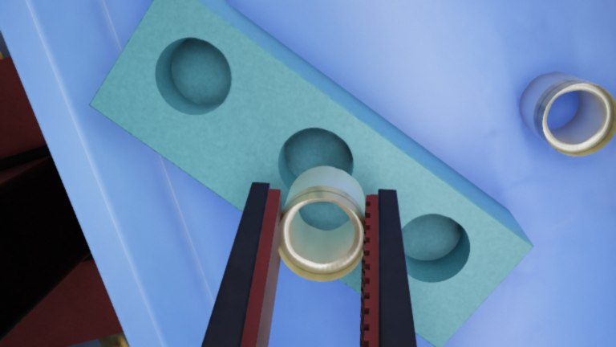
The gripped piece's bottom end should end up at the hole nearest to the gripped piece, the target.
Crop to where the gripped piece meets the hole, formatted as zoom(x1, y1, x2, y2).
zoom(230, 100, 450, 320)
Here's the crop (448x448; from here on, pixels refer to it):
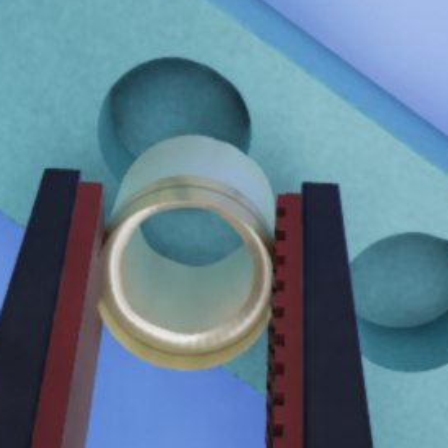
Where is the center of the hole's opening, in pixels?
[174, 132]
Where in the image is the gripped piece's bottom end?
[195, 209]
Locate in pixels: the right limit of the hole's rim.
[249, 147]
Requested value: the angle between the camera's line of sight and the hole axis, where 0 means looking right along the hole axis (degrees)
15
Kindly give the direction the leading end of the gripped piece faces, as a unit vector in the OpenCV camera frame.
[0.07, -0.28, 0.96]
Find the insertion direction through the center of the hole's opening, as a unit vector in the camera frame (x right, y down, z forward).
[0.08, -0.27, 0.96]
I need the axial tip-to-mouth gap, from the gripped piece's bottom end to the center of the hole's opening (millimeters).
11.4
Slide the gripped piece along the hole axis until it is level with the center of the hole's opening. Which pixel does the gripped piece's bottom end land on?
[199, 186]
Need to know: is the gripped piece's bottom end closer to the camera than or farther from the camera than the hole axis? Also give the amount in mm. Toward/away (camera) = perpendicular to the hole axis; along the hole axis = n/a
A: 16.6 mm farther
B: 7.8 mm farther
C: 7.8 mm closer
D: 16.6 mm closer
B
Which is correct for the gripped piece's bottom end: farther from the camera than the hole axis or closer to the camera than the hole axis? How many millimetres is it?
7.8 mm farther
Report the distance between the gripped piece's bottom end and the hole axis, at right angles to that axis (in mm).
9.6
